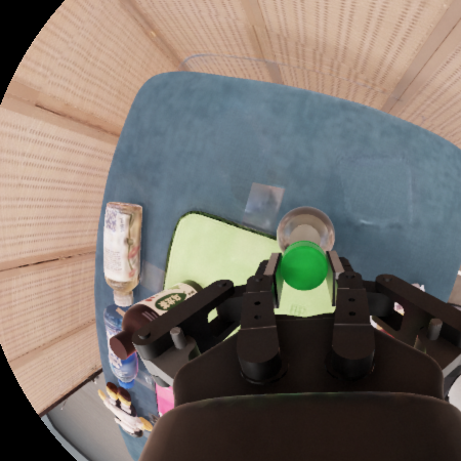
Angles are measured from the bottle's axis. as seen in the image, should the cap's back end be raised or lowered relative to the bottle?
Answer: it should be raised.
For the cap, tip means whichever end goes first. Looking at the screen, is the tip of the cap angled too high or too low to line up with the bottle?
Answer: Too high
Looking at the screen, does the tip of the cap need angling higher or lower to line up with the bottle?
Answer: Lower
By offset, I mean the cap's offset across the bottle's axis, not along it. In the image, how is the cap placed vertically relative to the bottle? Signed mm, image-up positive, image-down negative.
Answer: -11.5 mm
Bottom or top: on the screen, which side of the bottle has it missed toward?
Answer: bottom
